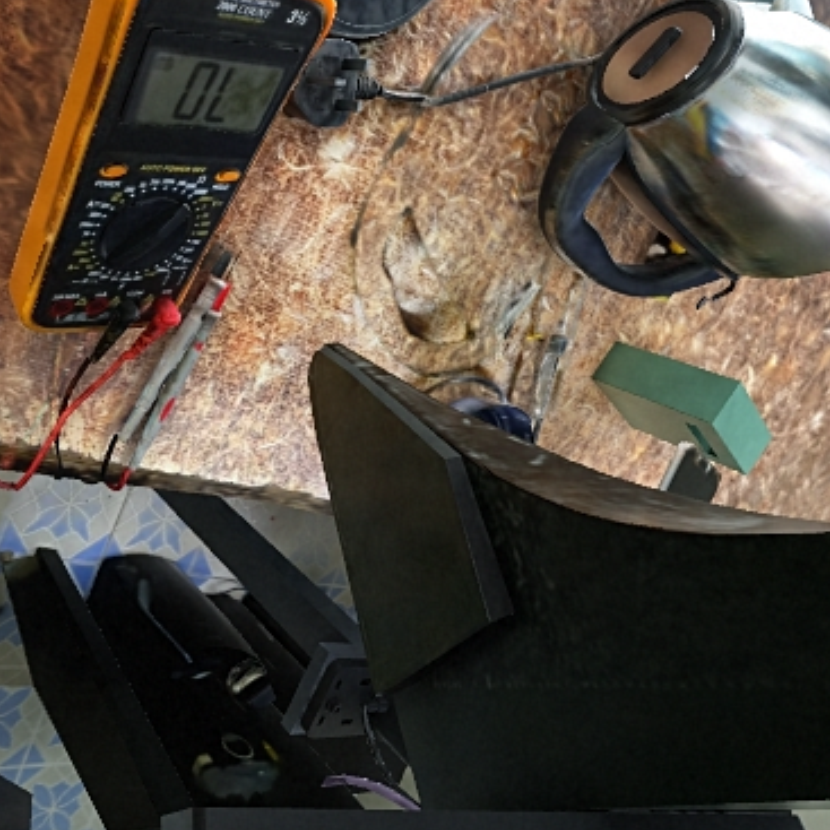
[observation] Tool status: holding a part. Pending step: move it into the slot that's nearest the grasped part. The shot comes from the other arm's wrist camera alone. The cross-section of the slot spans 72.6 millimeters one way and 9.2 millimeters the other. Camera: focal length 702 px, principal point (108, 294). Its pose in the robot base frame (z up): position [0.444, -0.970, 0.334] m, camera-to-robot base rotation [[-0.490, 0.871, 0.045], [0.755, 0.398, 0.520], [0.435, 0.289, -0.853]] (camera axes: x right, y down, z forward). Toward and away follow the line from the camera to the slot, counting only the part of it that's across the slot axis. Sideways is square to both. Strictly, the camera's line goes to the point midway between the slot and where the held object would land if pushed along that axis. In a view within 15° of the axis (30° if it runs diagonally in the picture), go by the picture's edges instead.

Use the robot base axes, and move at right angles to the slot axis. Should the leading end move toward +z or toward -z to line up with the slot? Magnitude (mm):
14 mm -z
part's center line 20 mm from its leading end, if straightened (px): (689, 476)
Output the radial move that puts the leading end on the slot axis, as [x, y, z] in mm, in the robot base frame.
[2.4, 21.9, -14.5]
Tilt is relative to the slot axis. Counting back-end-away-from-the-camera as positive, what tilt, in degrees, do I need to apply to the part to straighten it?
3 degrees
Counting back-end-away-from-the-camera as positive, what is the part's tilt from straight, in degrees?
-3 degrees
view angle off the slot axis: 76°
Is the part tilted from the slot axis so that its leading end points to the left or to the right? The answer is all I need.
left
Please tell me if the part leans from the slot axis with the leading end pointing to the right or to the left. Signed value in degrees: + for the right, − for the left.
-6
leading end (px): (702, 457)
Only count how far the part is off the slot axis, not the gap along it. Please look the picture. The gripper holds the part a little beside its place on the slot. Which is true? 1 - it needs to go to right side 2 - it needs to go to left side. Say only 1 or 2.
2
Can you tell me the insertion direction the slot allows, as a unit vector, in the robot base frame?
[-0.99, 0.11, 0.00]
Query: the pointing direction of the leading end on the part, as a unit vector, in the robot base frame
[-0.99, 0.11, -0.11]
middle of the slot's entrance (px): (702, 440)
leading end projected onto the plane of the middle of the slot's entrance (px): (715, 438)
